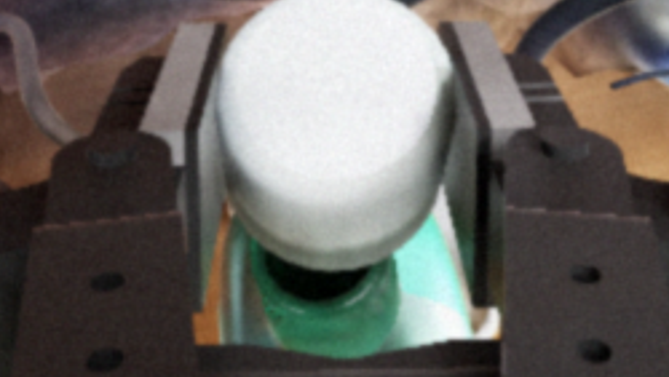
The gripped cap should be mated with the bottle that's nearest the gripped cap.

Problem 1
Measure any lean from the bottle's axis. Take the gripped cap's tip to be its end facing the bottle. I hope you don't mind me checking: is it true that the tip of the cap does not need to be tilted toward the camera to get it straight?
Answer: No
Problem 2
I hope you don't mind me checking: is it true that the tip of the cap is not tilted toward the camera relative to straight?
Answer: Yes
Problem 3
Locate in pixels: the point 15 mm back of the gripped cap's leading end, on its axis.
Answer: (335, 112)
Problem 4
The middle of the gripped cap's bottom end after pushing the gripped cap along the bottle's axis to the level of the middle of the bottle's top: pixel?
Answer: (348, 229)
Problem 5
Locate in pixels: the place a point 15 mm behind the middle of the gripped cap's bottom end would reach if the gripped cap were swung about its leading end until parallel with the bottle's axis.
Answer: (322, 103)
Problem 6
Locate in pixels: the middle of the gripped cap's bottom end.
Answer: (333, 158)
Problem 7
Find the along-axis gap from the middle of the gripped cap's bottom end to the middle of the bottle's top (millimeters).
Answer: 22.9
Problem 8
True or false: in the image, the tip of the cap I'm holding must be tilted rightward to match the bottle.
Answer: True
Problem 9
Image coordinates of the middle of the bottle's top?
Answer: (319, 242)
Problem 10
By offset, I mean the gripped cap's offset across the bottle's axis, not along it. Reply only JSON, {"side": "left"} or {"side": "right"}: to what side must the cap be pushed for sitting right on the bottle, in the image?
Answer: {"side": "left"}
